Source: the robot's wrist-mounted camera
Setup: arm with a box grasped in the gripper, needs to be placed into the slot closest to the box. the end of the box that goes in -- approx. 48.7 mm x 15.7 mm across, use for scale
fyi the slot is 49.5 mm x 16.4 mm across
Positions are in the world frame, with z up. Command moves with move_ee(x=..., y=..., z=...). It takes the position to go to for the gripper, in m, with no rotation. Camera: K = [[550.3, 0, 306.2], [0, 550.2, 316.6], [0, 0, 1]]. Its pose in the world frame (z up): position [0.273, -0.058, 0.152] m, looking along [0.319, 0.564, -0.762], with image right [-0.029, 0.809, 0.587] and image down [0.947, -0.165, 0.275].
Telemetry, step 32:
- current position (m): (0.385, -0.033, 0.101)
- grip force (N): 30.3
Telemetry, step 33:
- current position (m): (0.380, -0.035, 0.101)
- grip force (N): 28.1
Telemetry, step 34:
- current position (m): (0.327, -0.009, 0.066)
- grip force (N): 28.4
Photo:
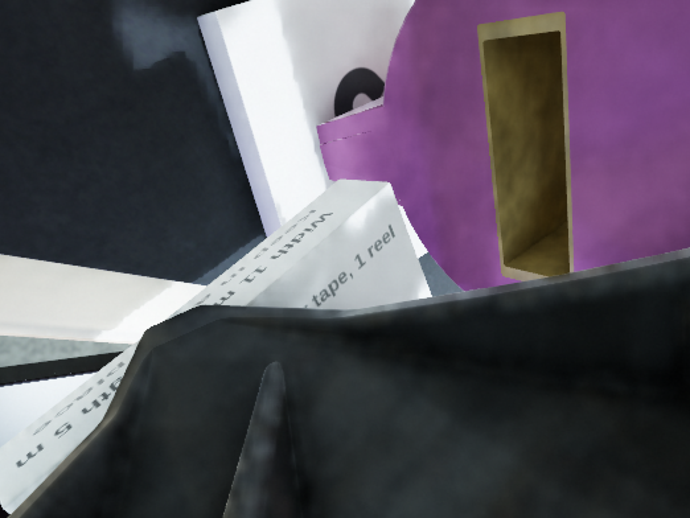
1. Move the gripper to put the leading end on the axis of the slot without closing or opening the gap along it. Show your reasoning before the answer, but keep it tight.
Now at (0.327, -0.009, 0.066)
Move by (-0.017, -0.006, 0.021)
x: 0.327 - 0.017 = 0.310
y: -0.009 - 0.006 = -0.015
z: 0.066 + 0.021 = 0.087
Final answer: move_ee(x=0.310, y=-0.015, z=0.087)

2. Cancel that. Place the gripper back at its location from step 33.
move_ee(x=0.380, y=-0.035, z=0.101)
